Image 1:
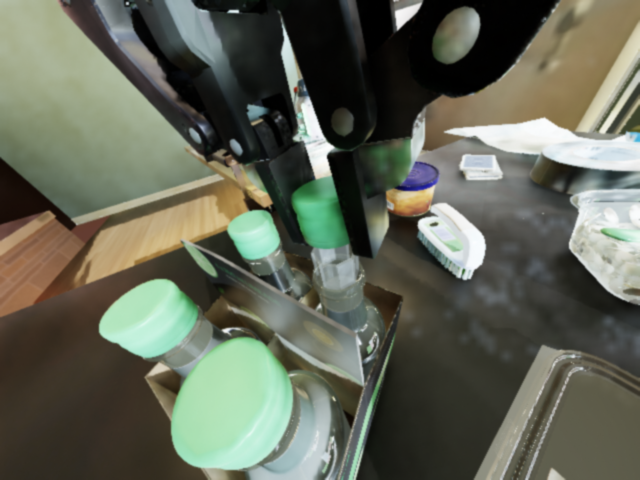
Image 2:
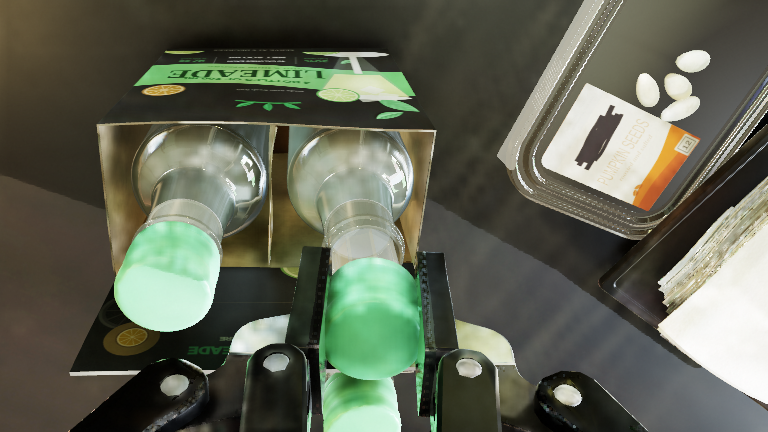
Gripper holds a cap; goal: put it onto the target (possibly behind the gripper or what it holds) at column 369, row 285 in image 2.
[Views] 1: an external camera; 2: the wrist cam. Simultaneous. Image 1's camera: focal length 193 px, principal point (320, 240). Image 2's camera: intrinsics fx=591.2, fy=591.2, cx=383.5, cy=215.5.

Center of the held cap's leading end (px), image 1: (334, 229)
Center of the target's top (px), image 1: (334, 249)
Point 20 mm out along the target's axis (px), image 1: (327, 209)
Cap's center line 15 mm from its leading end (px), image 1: (325, 196)
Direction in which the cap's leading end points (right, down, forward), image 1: [0.24, 0.79, 0.56]
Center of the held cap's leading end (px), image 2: (371, 297)
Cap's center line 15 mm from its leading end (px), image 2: (371, 333)
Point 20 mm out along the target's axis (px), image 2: (377, 332)
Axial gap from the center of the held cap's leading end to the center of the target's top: 8.8 mm
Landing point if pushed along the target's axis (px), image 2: (368, 277)
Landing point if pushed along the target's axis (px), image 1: (336, 245)

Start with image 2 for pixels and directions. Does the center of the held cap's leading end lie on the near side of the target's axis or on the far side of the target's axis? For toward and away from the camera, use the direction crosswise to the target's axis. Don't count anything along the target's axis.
Near side

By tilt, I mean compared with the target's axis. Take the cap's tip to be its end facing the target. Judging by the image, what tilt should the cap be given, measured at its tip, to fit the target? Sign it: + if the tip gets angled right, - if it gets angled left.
-6°

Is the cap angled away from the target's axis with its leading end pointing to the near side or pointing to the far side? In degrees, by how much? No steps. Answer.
Far side, 2°

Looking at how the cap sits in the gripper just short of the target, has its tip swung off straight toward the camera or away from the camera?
Its tip has swung 2° away from the camera.

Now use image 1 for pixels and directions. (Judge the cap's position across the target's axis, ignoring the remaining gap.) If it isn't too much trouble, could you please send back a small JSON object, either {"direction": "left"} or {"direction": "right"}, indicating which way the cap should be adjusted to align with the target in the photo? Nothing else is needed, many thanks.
{"direction": "left"}

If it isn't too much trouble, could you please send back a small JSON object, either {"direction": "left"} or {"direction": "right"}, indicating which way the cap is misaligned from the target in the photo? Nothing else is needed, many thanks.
{"direction": "right"}
